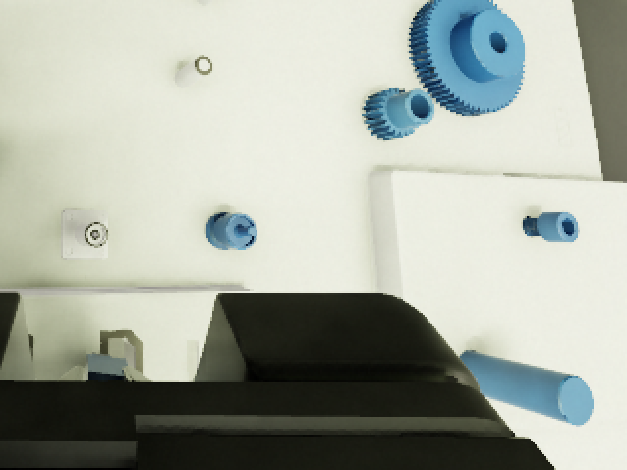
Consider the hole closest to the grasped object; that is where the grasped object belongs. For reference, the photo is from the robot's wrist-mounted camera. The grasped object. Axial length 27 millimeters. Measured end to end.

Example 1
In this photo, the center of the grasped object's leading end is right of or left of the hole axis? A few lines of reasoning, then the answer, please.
Leading end at [101, 379], hole at [121, 366]
Gap along the axis ≈ 4.5 mm
Pushed straight in, it lands at [97, 376]
Its miss has a component of 24.7 px left
Scale that way ≈ 2.78 px/mm
Offset = 24.7 / 2.78 = 8.9 mm
So: left

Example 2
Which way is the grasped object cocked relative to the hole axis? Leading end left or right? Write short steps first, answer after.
Leading end at [101, 379]
10 mm back along its center line: [102, 390]
If it were straight, that would be at [110, 389]
The difference has a component of 8.0 px left
At about 3.06 px/mm, that's 8.0 / 3.06 = 2.6 mm
Its tail end leans asin(2.6 / 10) = 15° that way, so its leading end points right
So: right

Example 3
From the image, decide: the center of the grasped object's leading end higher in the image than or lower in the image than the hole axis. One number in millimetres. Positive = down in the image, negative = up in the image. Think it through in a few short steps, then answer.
Leading end at [101, 379], hole at [121, 366]
Gap along the axis ≈ 4.5 mm
Pushed straight in, it lands at [97, 376]
Its miss has a component of 8.0 px down in the image
Scale that way ≈ 3.1 px/mm
Offset = 8.0 / 3.1 = 2.6 mm
So: 2.6
